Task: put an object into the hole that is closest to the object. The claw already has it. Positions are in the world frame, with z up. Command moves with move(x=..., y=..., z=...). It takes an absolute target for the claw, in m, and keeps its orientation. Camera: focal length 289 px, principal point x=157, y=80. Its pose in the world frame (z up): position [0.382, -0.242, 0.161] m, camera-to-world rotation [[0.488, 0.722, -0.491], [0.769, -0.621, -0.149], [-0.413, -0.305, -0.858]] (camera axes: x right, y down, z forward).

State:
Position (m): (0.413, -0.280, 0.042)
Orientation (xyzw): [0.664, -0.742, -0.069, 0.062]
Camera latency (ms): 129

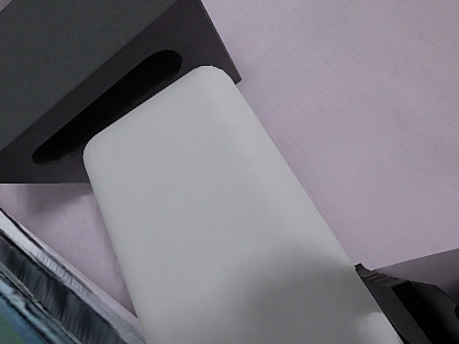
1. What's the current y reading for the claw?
-0.280
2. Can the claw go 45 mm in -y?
move(x=0.413, y=-0.325, z=0.042)
